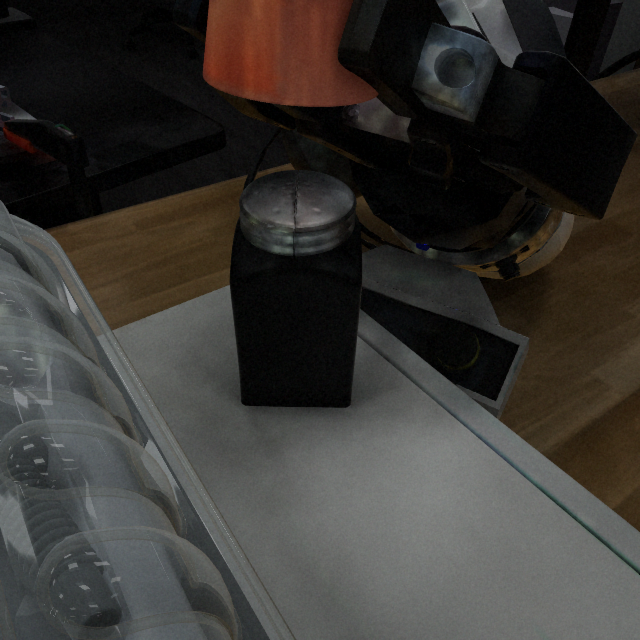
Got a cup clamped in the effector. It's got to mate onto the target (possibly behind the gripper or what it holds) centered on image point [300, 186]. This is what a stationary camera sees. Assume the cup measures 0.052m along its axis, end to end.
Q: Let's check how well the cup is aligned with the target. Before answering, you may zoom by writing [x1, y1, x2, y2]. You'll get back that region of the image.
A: [130, 0, 490, 360]
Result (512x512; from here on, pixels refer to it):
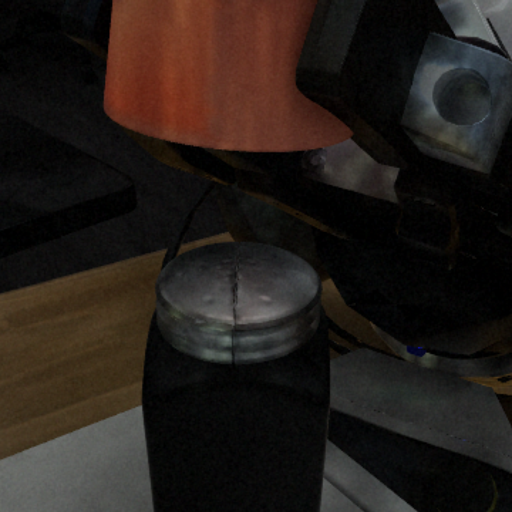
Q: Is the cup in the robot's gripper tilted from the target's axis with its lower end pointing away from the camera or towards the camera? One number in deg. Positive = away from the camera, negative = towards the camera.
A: -6
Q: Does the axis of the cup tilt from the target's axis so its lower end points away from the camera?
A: No
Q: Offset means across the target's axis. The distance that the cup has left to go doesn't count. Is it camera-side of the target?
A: Yes.
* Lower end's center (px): (231, 118)
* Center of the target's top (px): (242, 265)
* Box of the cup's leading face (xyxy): [103, 87, 355, 156]
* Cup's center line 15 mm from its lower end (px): (239, 13)
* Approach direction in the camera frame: [-0.04, 0.76, 0.65]
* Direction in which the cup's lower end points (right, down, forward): [-0.11, 0.82, 0.57]
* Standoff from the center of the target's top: 2.76 cm
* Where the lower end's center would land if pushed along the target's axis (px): (230, 273)
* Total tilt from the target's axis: 7 degrees
